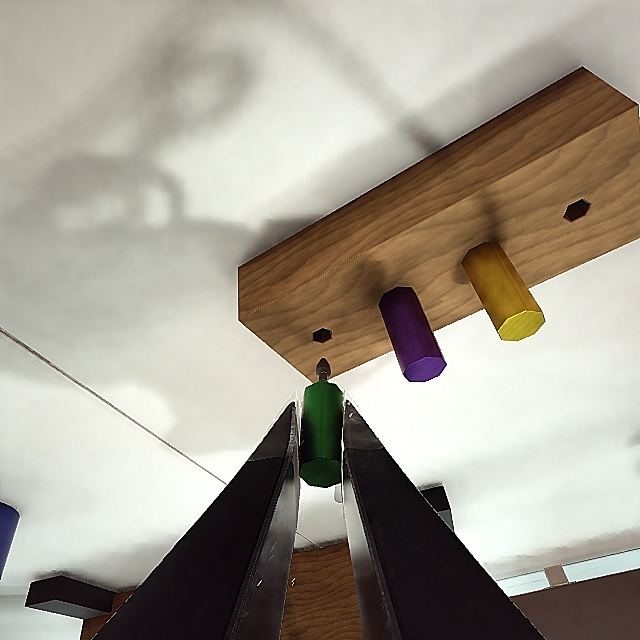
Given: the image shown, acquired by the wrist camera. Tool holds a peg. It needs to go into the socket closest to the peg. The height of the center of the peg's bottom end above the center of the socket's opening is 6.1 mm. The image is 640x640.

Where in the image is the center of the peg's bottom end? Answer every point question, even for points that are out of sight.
x=323, y=359
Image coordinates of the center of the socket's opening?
x=322, y=336
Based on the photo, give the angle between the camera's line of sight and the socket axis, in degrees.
50°
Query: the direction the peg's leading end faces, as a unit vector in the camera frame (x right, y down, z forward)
[0.01, -0.56, 0.83]
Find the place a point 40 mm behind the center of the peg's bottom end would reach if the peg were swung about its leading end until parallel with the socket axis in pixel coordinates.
x=344, y=485
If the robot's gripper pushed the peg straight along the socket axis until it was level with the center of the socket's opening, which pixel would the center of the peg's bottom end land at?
x=320, y=344
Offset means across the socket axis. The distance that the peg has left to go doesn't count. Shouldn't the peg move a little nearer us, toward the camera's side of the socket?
Yes
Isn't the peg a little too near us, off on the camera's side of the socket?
No
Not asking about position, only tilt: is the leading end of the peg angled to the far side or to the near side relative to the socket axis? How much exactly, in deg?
Far side, 14°
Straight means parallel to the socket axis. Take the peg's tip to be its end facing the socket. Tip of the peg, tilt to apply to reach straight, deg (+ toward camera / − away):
14°
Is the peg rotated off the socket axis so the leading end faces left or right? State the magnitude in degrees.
Right, 6°
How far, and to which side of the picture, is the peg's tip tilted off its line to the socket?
6° to the right
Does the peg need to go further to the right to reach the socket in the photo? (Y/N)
Y
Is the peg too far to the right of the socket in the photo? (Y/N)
N
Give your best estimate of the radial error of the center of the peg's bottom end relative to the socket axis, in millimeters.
3.9 mm
